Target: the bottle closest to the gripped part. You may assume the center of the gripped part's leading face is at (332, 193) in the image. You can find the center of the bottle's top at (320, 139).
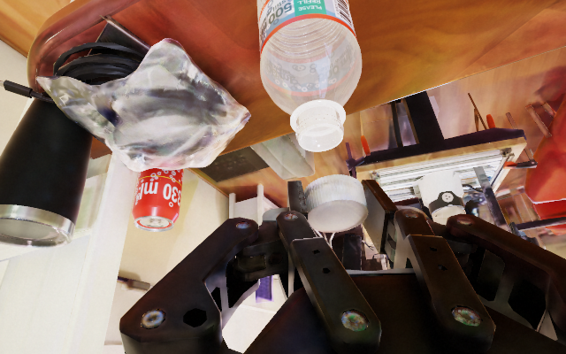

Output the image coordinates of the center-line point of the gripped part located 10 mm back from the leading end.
(335, 209)

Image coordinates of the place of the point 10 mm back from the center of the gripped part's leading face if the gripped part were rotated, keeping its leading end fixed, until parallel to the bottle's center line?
(335, 211)

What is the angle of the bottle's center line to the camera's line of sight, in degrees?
55

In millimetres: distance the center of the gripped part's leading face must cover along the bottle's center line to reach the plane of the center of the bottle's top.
33.8 mm

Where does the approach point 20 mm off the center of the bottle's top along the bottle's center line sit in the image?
(325, 170)

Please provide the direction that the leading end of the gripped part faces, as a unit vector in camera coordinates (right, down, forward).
[-0.05, -0.77, 0.64]

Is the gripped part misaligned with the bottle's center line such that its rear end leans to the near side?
Yes

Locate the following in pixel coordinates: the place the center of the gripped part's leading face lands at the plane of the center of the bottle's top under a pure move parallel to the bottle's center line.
(324, 138)

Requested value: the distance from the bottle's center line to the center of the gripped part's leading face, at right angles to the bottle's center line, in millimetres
2.1
